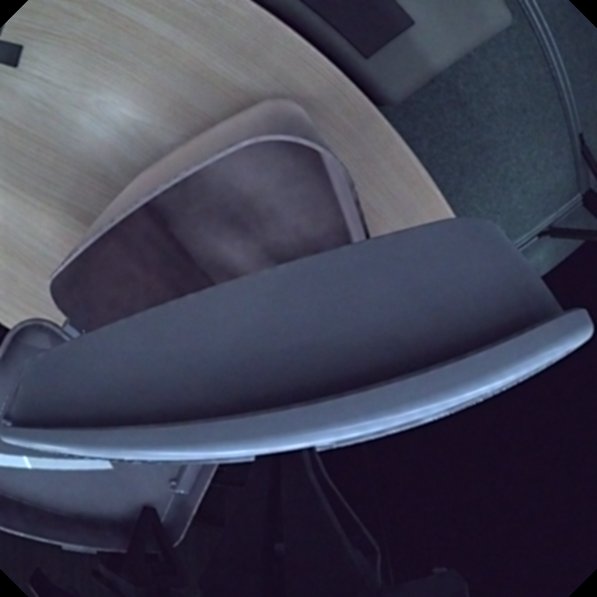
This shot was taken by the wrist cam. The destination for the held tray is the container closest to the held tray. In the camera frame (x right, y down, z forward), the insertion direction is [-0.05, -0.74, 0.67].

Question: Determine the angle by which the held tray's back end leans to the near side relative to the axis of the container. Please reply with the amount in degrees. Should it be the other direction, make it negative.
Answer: -8.9
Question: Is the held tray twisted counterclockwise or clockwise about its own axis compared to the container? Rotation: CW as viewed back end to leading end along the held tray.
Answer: clockwise
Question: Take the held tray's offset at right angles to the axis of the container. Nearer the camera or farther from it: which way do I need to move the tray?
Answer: Farther from it.
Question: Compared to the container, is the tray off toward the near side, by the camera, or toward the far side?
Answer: Toward the near side, 9 mm.
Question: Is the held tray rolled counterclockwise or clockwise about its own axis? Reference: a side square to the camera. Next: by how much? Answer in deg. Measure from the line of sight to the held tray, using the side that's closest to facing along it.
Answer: counterclockwise, 13.7°
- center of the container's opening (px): [256, 365]
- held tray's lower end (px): [295, 399]
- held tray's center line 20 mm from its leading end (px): [302, 437]
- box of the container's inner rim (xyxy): [38, 111, 404, 425]
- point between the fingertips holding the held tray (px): [284, 404]
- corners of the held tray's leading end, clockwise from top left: [11, 360], [523, 194], [411, 393], [248, 431]
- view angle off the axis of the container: 61.9°
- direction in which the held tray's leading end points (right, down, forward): [-0.17, -0.83, 0.53]
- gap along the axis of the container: 25 mm
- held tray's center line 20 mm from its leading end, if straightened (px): [297, 437]
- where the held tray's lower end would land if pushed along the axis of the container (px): [293, 357]
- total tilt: 11.6°
